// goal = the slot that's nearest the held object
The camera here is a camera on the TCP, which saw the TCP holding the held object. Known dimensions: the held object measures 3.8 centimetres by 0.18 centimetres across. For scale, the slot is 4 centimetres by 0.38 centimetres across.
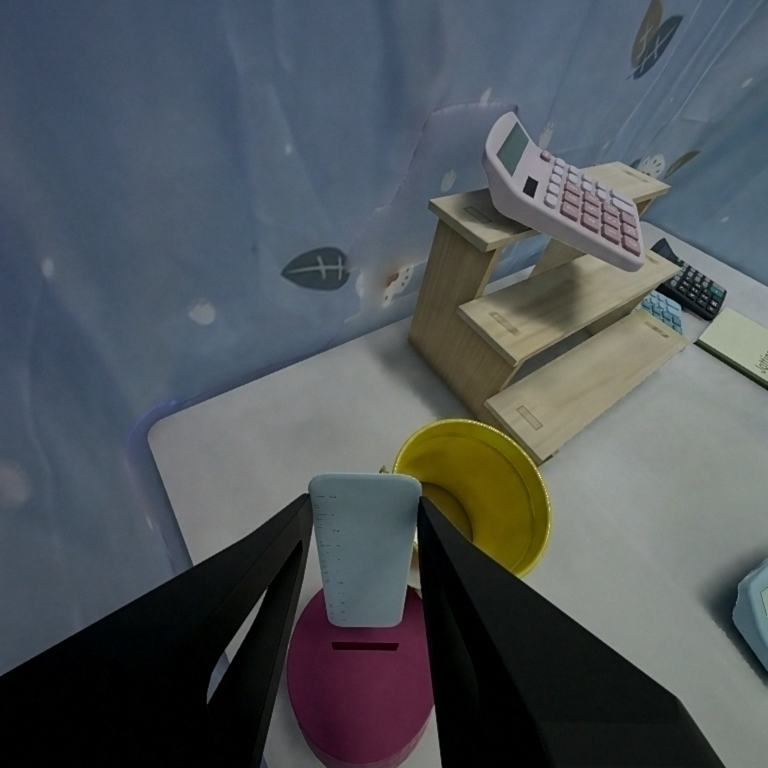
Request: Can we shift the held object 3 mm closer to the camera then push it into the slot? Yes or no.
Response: No. That move goes the wrong way. Tilt the held object's tail end 3.3° farther from the camera, pivoting on its leading end. Shift the held object 3 mm farther from the camera. Then slide it straight in.

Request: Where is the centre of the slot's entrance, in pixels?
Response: (364, 646)

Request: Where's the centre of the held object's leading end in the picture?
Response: (364, 626)

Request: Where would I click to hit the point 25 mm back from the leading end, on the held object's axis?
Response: (364, 605)

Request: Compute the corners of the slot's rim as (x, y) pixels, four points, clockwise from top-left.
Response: (331, 641), (398, 643), (398, 651), (330, 649)

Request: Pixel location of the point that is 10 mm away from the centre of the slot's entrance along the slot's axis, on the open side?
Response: (364, 638)

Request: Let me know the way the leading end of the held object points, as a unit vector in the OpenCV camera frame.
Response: [-0.03, 0.83, 0.56]

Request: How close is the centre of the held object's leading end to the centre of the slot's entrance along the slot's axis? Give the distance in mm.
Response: 33 mm

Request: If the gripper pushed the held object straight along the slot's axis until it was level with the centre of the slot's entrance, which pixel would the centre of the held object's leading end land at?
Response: (365, 652)
